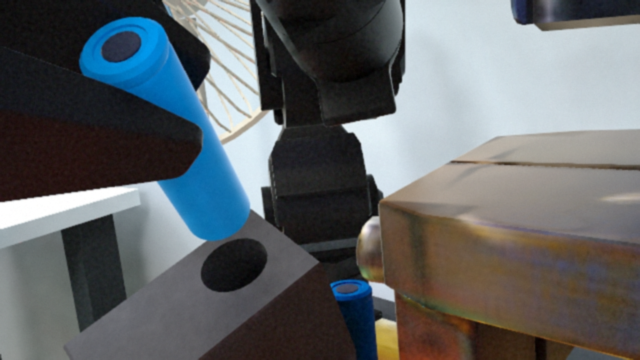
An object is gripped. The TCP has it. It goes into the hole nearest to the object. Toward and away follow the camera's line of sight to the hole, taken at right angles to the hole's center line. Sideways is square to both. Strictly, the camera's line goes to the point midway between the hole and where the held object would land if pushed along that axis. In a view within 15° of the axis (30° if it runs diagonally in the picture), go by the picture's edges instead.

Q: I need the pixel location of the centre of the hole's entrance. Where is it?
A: [233, 264]

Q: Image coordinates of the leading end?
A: [219, 213]

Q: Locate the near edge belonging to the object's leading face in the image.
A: [232, 237]

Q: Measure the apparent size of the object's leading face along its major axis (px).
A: 67 px

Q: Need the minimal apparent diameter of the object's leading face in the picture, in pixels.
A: 52 px

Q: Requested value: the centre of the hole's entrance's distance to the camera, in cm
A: 15.3 cm

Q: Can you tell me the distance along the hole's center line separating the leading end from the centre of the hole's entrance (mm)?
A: 14 mm

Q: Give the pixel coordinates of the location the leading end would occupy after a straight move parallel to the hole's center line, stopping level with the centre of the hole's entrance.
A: [240, 256]

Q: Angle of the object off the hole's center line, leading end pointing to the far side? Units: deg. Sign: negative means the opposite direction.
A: 15

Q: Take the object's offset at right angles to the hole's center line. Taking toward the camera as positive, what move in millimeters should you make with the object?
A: 1 mm

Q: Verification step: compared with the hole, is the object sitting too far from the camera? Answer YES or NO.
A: YES
